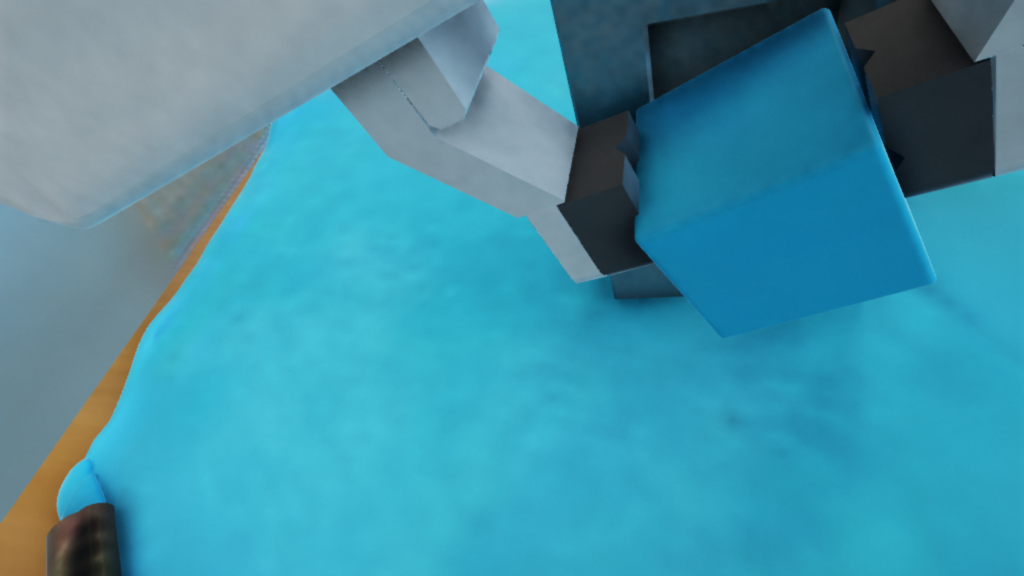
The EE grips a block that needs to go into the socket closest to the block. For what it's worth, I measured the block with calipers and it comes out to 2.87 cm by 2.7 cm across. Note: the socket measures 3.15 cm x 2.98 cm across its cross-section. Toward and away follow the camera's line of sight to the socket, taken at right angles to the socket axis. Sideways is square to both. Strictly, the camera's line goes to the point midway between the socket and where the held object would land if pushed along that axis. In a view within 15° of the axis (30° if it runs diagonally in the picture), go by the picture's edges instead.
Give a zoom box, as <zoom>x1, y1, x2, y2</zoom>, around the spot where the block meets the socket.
<zoom>500, 0, 980, 480</zoom>
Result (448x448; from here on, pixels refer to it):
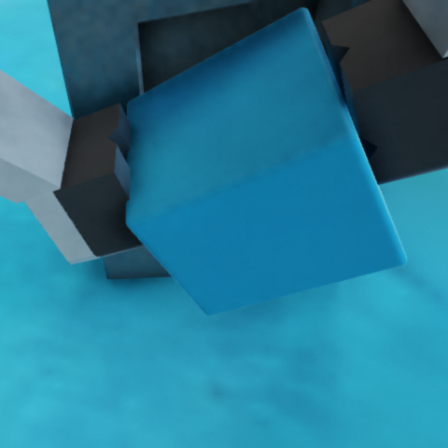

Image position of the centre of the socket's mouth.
(233, 87)

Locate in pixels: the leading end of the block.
(240, 116)

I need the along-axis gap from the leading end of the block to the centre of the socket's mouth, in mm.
5.7 mm

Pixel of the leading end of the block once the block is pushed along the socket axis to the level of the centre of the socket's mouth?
(236, 96)

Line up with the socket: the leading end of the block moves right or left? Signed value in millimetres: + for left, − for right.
0.3

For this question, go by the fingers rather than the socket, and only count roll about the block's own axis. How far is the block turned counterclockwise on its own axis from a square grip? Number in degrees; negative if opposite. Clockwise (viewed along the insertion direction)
8

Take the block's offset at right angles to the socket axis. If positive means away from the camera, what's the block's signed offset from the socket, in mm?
+1.9 mm

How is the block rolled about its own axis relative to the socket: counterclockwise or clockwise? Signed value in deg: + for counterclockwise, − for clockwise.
25

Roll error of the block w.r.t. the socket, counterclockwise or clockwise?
Counterclockwise

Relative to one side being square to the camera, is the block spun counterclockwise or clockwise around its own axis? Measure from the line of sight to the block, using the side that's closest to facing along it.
Counterclockwise

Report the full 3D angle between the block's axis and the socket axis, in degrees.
1°
